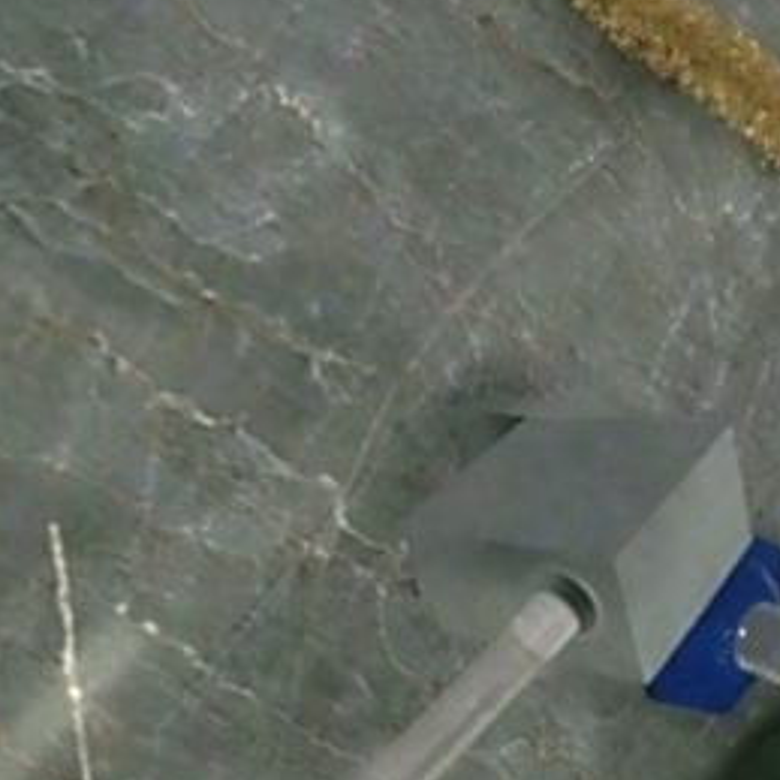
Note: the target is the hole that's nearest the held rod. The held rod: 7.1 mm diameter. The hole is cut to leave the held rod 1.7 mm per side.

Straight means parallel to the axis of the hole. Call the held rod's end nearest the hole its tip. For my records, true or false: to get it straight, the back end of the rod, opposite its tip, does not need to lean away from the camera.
True
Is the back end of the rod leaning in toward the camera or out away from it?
away
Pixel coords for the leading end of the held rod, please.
(557, 612)
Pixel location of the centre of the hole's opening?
(564, 603)
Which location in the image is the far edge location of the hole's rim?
(549, 619)
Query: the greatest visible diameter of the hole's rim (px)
77 px
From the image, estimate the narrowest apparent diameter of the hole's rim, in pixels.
46 px
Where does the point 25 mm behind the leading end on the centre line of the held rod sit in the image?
(430, 745)
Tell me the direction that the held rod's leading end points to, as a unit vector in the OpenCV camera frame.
[0.69, -0.62, 0.37]
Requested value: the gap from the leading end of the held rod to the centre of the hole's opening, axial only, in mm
1.6 mm
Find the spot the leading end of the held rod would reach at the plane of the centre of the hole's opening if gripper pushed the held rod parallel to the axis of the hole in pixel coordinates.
(563, 605)
